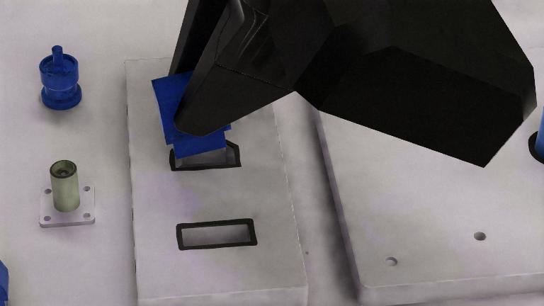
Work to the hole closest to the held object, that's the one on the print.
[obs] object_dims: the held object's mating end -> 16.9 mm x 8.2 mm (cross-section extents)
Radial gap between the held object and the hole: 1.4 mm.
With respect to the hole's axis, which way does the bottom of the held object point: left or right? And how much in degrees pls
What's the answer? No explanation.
6.8° right
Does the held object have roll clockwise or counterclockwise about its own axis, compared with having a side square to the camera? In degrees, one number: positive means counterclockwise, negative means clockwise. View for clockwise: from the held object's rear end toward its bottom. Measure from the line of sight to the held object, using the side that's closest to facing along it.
+4.8
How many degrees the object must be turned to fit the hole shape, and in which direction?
7.5° clockwise
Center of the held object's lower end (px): x=199, y=145
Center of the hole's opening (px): x=204, y=154
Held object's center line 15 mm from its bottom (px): x=192, y=110
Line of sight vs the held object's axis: 48.4°
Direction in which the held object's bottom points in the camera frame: [0.10, 0.73, 0.67]
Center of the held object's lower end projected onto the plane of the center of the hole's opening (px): x=199, y=154
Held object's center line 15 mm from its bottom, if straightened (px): x=198, y=109
